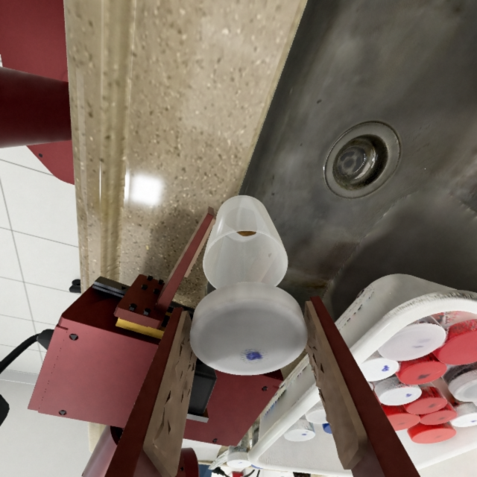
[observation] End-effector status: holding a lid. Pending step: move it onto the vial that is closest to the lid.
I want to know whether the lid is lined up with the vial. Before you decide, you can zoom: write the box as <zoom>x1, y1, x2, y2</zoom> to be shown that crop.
<zoom>120, 180, 320, 380</zoom>
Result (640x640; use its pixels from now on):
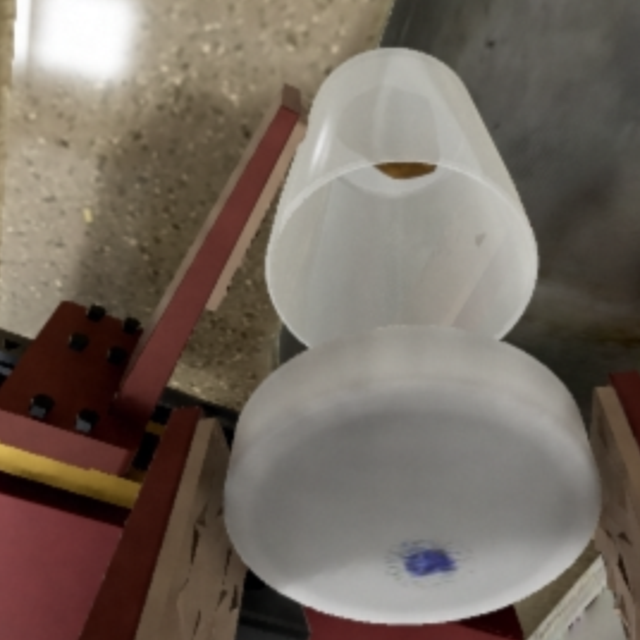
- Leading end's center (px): (408, 456)
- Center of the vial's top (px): (401, 278)
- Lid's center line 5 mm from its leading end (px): (410, 492)
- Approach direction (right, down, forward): [-0.01, -0.50, 0.87]
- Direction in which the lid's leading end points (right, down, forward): [-0.01, -0.48, 0.88]
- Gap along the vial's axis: 21.3 mm
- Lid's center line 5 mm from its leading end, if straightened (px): (410, 492)
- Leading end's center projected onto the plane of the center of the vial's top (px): (402, 337)
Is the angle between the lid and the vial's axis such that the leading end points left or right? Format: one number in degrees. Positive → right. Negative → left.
0
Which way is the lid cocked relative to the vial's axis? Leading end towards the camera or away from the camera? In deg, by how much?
1° away
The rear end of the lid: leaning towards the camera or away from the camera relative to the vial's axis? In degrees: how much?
1° towards
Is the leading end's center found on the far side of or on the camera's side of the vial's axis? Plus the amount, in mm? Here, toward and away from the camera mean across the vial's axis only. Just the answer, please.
11.5 mm to the far side
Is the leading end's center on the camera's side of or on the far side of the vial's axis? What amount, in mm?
11.5 mm to the far side
